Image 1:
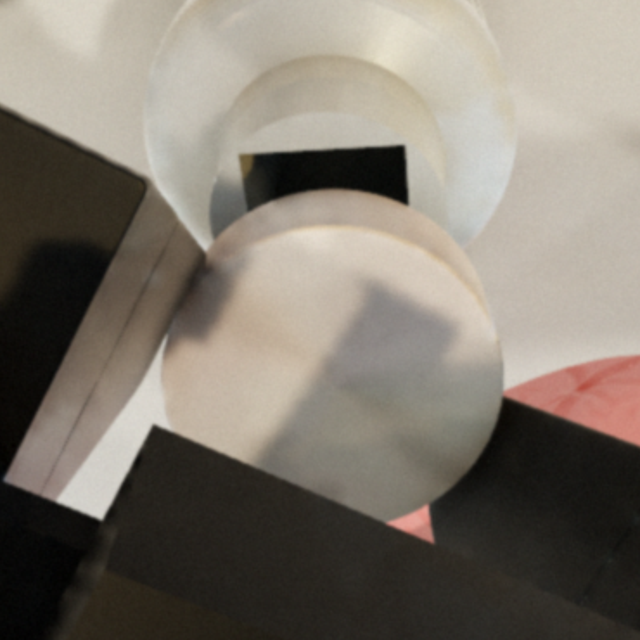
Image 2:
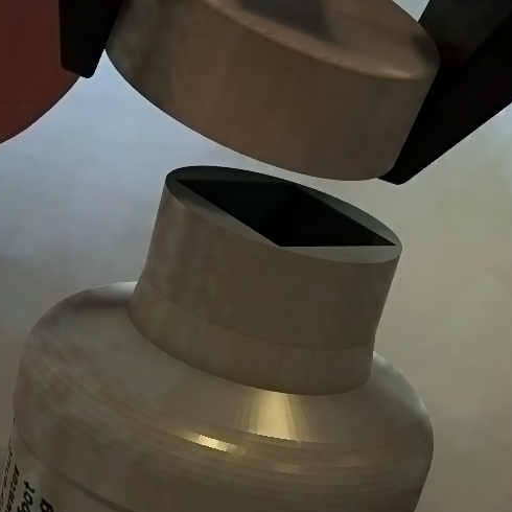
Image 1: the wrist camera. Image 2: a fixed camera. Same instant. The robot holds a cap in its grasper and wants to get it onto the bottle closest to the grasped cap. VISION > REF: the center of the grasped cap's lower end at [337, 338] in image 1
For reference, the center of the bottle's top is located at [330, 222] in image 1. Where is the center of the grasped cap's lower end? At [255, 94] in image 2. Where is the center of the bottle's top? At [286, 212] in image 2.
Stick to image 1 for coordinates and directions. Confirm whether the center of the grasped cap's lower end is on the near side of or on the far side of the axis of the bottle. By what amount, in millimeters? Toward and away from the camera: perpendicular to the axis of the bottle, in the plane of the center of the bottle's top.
10 mm to the far side
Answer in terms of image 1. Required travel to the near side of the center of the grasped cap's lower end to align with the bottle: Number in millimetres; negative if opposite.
+10
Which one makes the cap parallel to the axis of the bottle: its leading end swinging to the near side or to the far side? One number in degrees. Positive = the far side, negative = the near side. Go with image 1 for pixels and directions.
-11
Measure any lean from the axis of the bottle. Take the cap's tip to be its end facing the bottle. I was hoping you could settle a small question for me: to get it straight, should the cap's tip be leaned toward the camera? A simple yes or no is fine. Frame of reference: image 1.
Yes
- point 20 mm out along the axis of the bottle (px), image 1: [326, 305]
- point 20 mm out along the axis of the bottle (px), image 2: [329, 58]
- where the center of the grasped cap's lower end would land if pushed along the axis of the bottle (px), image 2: [233, 180]
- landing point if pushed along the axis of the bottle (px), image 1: [338, 289]
